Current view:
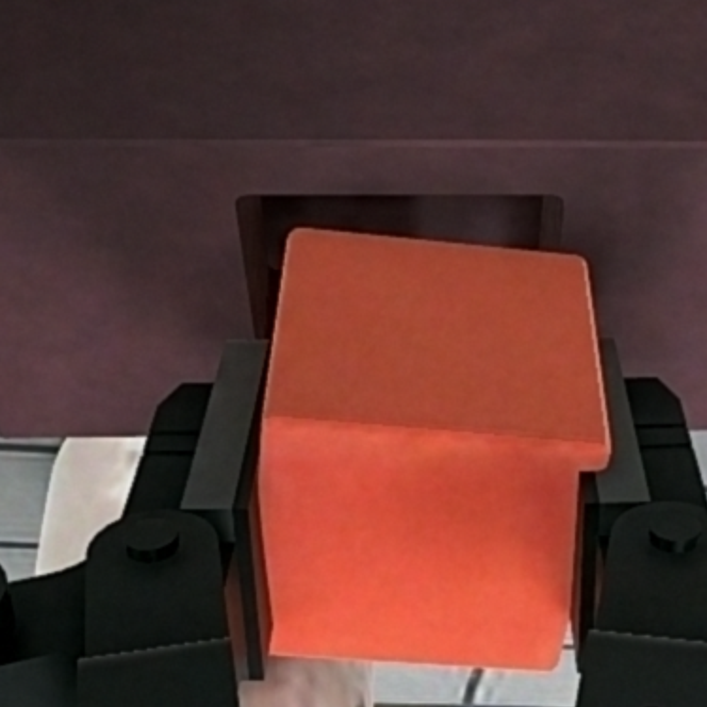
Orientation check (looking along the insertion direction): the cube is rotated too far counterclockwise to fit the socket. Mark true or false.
False

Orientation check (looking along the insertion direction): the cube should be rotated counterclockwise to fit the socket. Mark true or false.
True

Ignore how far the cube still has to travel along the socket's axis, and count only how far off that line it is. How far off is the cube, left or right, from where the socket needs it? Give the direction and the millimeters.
2.7 mm right

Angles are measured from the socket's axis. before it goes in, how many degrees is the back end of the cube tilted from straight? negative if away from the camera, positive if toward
+16°

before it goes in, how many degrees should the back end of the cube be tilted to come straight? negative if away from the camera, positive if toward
-16°

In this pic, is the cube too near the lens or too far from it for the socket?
Too near

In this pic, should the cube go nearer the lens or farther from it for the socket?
Farther

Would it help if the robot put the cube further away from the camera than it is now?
Yes

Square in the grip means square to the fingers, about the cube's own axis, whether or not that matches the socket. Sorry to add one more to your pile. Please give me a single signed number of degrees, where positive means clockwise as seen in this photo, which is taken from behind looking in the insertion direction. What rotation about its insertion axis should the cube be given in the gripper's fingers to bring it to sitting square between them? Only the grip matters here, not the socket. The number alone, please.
-7

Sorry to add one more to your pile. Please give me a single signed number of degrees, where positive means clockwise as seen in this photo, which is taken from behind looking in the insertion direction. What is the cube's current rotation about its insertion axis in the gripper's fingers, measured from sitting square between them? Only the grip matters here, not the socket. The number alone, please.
7

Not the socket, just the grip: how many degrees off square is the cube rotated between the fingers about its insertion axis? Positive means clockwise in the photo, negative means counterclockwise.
7°
